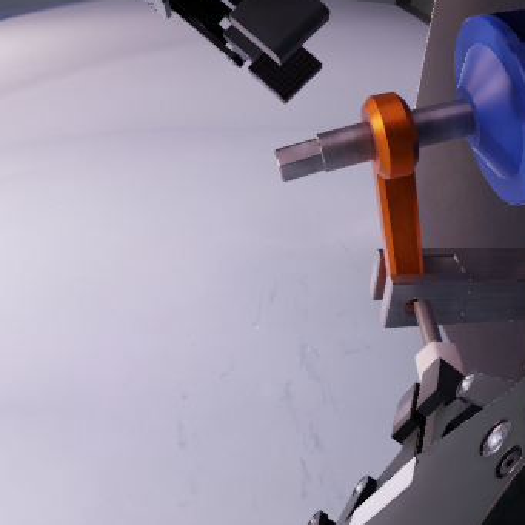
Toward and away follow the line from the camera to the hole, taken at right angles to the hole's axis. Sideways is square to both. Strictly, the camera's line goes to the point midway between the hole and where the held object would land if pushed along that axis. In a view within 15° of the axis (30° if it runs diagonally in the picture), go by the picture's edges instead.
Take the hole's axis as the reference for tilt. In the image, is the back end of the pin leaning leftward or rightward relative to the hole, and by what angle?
Leftward, 6°

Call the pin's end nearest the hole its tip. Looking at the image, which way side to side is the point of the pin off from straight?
Right

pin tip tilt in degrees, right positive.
6

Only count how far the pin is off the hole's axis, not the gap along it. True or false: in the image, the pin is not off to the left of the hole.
True

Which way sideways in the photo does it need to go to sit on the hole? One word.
left

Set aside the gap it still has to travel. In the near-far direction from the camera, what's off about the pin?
It's too near the camera.

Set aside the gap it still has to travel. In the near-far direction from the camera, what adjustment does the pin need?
Move it farther from the camera.

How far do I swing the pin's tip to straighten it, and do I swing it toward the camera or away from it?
8°, toward the camera

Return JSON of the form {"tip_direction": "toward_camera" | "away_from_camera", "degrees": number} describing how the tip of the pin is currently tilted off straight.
{"tip_direction": "away_from_camera", "degrees": 8}

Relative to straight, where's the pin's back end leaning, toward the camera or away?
It's leaning toward the camera.
